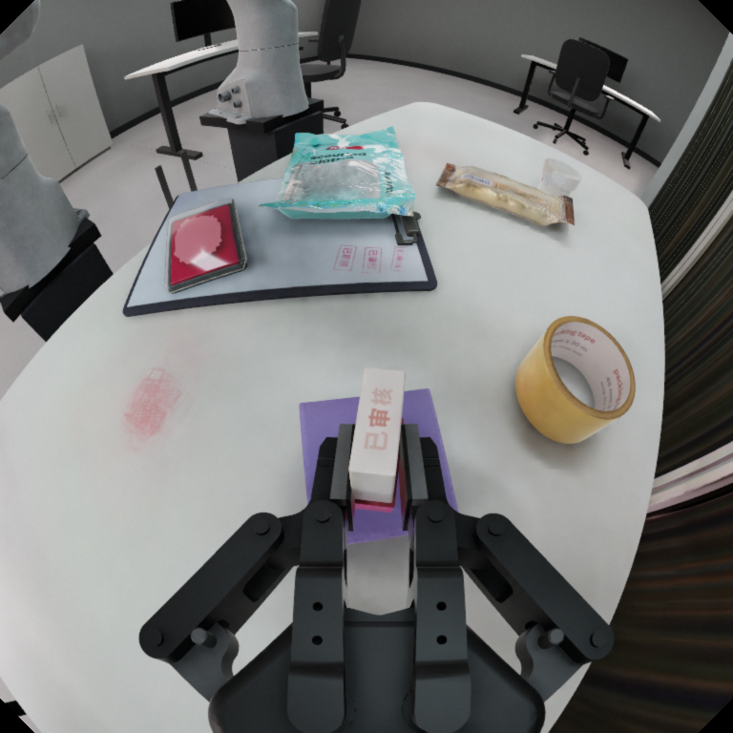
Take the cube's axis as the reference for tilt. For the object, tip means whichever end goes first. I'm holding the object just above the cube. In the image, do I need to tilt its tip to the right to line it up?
No

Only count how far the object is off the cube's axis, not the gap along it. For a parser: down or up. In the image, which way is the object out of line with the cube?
down

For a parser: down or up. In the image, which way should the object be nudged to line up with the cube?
up

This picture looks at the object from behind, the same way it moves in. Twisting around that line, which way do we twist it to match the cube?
Counterclockwise.

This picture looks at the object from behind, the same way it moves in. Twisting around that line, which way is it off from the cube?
Clockwise.

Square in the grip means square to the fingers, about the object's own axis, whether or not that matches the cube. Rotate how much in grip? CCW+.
+7°

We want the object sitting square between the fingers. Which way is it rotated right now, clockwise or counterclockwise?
Right now it's rotated clockwise, by 7°.
